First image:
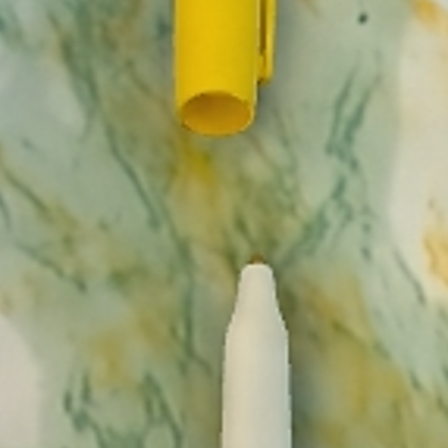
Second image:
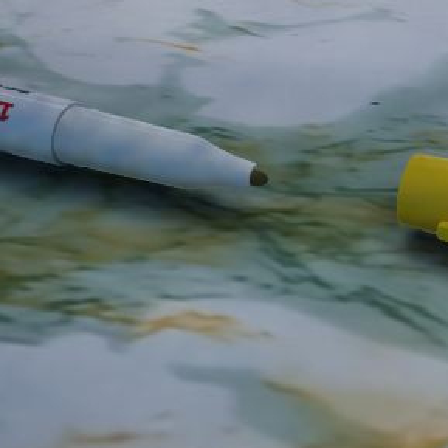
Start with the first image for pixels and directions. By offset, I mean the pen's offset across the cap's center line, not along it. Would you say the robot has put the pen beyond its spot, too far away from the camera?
Yes
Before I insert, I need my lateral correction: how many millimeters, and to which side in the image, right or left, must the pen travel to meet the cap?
5.7 mm, left
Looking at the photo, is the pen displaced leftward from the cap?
No
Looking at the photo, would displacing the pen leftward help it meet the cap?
Yes
